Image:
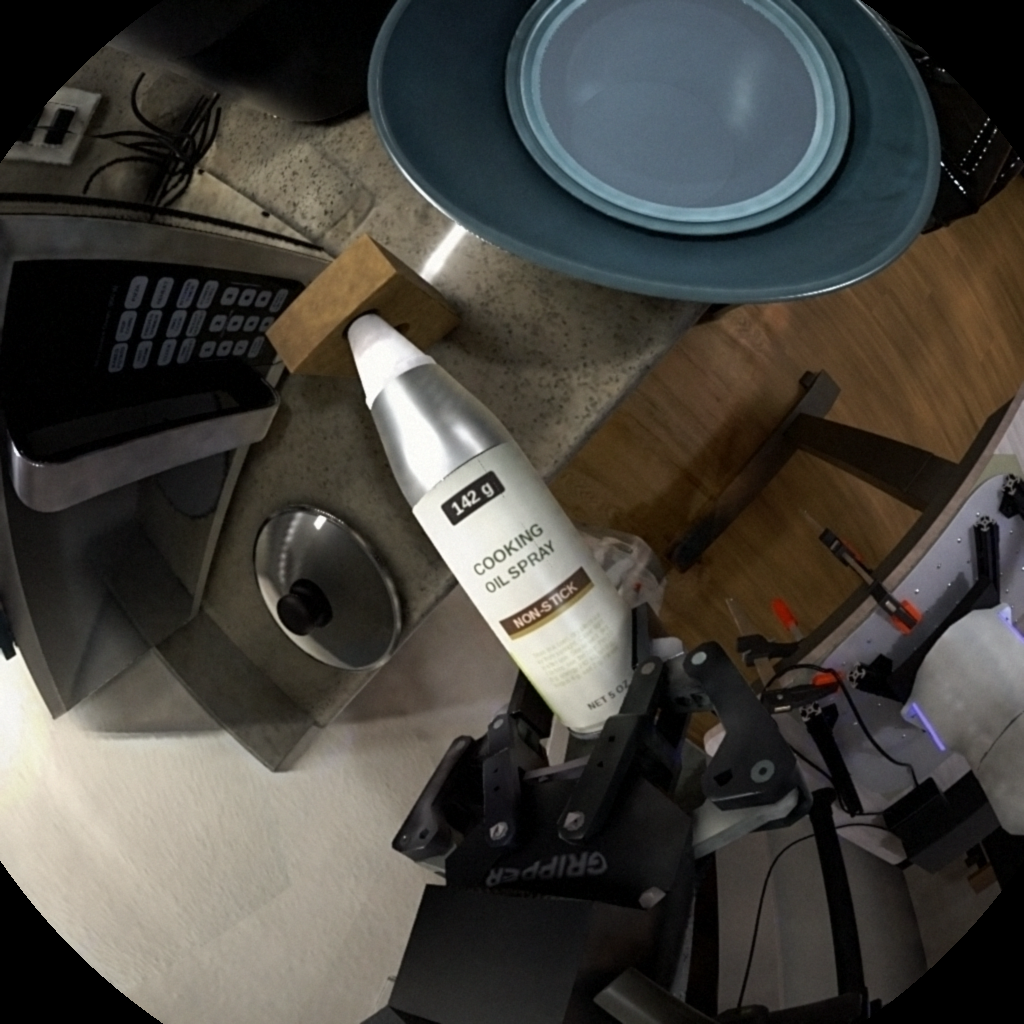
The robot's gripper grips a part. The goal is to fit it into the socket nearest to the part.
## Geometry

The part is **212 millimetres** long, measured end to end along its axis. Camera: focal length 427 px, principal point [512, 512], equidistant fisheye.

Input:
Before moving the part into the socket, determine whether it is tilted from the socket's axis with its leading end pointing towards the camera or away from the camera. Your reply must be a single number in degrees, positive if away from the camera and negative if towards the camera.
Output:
9

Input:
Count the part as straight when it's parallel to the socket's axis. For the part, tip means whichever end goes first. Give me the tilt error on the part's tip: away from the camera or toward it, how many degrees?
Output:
Away from the camera, 9°
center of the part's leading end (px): [362, 324]
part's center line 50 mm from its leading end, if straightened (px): [419, 402]

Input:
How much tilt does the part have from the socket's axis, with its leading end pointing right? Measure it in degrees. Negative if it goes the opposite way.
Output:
2
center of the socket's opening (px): [361, 324]
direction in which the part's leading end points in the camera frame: [-0.56, -0.82, 0.04]
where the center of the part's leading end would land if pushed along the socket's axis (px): [359, 320]

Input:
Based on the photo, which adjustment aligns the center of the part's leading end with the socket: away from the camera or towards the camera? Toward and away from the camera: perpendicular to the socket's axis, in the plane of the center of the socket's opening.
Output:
away
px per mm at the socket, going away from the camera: 0.8
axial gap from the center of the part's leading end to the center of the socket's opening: 2.7 mm
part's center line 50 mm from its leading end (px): [412, 401]
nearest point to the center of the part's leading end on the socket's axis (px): [364, 328]
